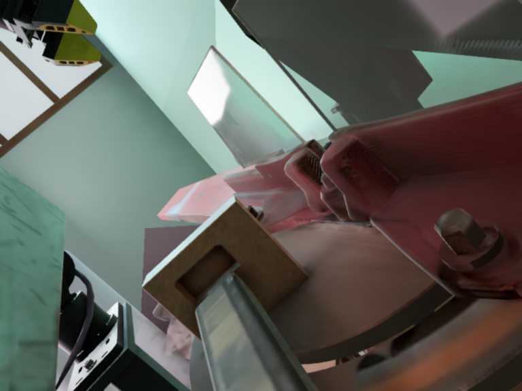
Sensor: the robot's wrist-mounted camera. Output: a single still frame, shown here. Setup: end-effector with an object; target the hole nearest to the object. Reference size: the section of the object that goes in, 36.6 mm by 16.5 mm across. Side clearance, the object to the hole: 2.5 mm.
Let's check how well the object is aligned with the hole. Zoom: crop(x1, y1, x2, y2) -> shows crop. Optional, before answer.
crop(110, 161, 340, 391)
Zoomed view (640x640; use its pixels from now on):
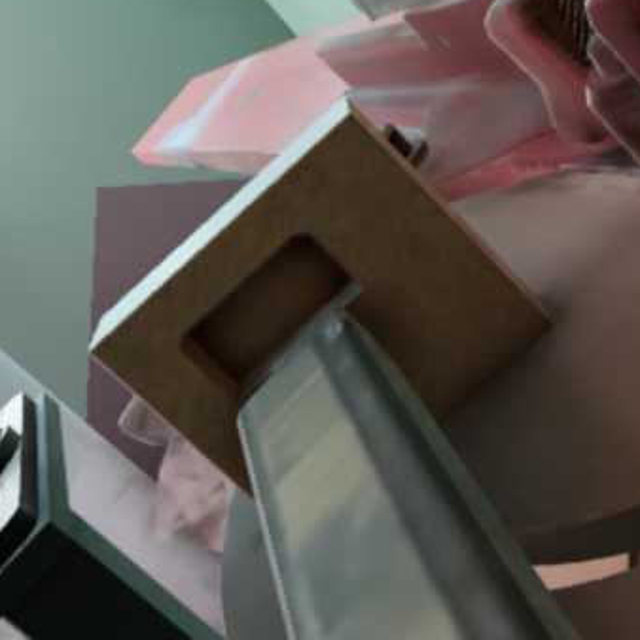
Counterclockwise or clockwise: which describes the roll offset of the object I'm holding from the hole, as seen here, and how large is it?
Counterclockwise, 2°.
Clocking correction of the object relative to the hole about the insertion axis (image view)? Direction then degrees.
CW 2 deg
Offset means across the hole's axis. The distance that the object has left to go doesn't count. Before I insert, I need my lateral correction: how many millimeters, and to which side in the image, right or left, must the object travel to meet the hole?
9.1 mm, left
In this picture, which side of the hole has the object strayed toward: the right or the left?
It has strayed toward the right.
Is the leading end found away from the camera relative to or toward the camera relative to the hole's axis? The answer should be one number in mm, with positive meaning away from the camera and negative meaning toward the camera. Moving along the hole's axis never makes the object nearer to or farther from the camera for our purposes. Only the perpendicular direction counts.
14.7
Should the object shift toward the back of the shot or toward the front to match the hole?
Toward the front
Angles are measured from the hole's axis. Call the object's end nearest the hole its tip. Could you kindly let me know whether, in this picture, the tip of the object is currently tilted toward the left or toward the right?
The tip is tilted toward the left.
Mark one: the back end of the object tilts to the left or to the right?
right
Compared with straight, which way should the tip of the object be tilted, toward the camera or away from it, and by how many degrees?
Toward the camera, 6°
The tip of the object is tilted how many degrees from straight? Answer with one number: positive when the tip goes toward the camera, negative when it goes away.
-6°
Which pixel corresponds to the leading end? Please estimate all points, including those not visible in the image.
(308, 381)
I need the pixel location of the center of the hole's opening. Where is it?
(268, 316)
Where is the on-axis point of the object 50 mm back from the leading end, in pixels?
(367, 468)
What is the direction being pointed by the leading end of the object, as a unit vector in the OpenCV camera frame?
[-0.32, -0.08, 0.94]
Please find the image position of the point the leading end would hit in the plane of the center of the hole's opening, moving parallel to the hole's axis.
(308, 373)
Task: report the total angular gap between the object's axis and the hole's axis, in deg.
13°
